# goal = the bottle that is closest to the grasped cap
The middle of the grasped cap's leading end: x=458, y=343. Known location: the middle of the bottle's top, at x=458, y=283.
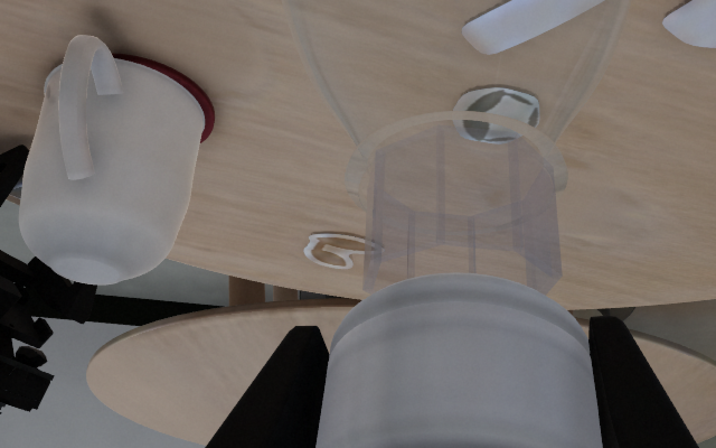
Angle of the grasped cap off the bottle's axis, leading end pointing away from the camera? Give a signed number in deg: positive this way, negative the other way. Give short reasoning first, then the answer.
If it were straight, the grasped cap would be seen about 71° from end-on
It's seen about 56° from end-on
Its back end leans 71 - 56 = 15° nearer to the camera, so its leading end points further from the camera
So: 15
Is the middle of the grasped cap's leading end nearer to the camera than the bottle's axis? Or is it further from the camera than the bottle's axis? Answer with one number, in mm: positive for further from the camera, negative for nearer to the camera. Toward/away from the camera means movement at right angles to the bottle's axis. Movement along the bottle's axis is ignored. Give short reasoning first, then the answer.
Leading end at x=458, y=343, bottle at x=458, y=283
Gap along the axis ≈ 9.1 mm
Pushed straight on, it lands at x=457, y=278
Its miss has a component of 5.4 px nearer to the camera
Scale that way ≈ 2.93 px/mm
Offset = 5.4 / 2.93 = 1.8 mm
So: -1.8
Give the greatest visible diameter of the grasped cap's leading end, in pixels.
248
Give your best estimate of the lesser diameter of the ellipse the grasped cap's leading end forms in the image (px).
140
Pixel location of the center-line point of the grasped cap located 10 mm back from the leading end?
x=458, y=414
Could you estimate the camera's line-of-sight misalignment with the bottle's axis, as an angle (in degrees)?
67
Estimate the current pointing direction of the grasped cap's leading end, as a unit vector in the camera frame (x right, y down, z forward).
[0.09, -0.73, 0.68]
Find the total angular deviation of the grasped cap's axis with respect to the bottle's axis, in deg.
16
